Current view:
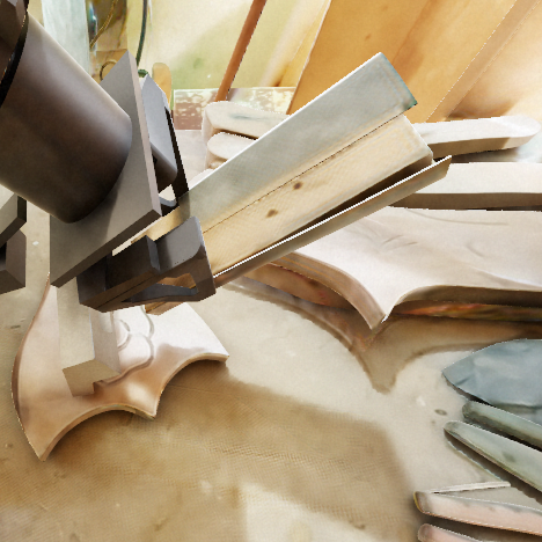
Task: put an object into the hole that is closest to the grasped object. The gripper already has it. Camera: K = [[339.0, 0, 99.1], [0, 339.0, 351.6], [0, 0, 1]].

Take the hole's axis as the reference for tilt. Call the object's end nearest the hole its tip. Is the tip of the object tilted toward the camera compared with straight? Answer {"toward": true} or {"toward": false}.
{"toward": false}

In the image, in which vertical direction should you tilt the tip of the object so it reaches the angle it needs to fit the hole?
Up

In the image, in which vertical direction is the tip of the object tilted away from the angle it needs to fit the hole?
Down

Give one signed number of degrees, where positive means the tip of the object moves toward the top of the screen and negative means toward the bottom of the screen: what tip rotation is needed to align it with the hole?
9
